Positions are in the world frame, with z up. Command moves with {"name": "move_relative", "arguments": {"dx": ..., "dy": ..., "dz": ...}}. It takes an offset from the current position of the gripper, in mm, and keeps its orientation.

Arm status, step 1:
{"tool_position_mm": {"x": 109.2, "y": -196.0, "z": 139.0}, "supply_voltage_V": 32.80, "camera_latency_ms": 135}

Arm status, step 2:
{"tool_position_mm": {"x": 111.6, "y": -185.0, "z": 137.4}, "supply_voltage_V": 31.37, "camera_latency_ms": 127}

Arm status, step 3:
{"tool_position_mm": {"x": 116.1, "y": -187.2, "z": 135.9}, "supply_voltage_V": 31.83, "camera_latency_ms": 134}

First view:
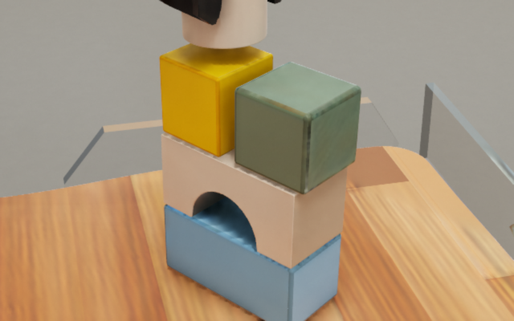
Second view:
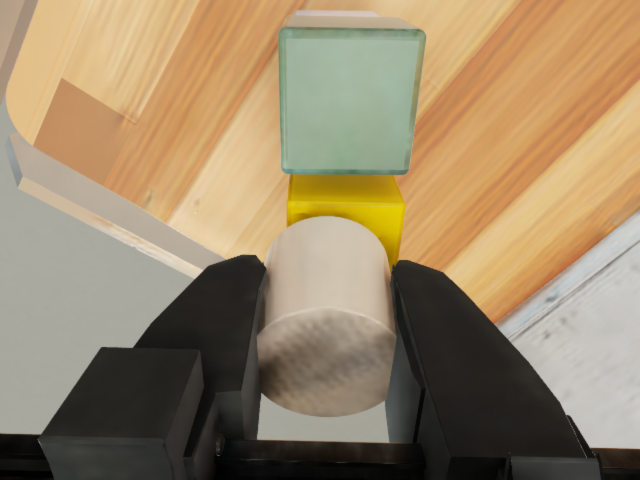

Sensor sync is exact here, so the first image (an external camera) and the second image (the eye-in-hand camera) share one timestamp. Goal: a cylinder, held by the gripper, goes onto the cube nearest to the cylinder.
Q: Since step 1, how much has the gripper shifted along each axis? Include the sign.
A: {"x": 6.9, "y": 8.8, "z": -3.1}

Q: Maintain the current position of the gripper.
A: {"name": "move_relative", "arguments": {"dx": 0.0, "dy": 0.0, "dz": 0.0}}

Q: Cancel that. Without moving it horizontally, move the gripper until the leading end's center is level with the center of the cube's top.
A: {"name": "move_relative", "arguments": {"dx": 0.0, "dy": 0.0, "dz": -5.7}}
